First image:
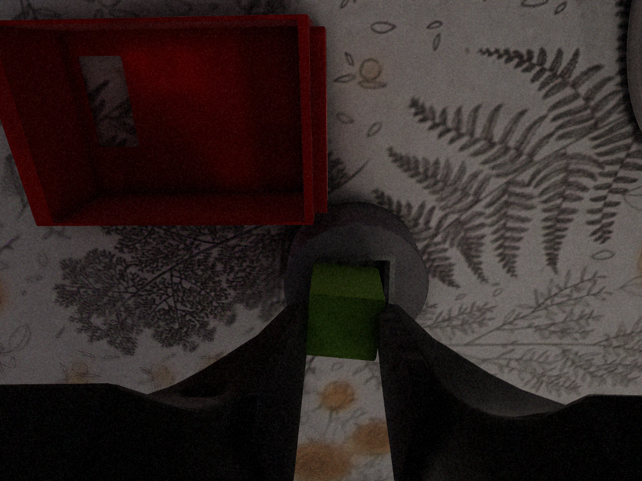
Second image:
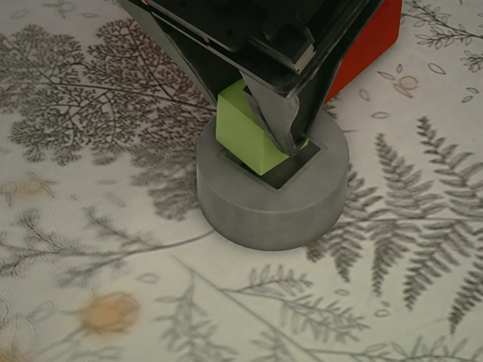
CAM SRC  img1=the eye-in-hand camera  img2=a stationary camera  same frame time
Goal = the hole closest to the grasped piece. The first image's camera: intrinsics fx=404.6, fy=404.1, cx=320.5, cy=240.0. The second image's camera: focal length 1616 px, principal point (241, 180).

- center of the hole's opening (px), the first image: (355, 290)
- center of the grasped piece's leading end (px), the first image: (342, 292)
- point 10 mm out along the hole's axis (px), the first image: (357, 304)
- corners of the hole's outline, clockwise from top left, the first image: (321, 261), (390, 260), (388, 316), (324, 318)
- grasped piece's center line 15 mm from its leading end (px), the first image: (343, 313)
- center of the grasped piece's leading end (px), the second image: (261, 142)
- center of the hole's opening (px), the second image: (272, 151)
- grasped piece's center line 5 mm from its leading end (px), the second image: (262, 133)
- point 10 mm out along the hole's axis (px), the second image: (273, 134)
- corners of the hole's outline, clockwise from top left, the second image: (223, 155), (267, 114), (321, 148), (277, 190)
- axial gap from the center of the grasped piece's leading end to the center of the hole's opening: 1.6 mm
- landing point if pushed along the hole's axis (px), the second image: (261, 145)
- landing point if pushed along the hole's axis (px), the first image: (342, 290)
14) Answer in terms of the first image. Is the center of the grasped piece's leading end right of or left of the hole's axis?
left
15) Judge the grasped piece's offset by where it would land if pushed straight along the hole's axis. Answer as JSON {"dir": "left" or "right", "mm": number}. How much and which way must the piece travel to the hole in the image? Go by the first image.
{"dir": "right", "mm": 5.3}
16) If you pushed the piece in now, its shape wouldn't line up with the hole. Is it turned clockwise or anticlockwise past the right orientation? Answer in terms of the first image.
It's turned clockwise past it.
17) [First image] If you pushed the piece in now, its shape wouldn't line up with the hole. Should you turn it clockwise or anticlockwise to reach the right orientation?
Turn it anticlockwise.
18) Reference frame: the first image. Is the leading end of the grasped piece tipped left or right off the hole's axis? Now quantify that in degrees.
0°
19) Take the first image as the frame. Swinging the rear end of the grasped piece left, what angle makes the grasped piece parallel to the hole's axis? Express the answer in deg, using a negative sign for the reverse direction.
0
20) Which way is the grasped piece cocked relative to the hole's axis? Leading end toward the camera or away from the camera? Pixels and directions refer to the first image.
away
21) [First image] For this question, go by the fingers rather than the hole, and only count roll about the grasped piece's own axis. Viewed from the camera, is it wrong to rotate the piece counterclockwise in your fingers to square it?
No
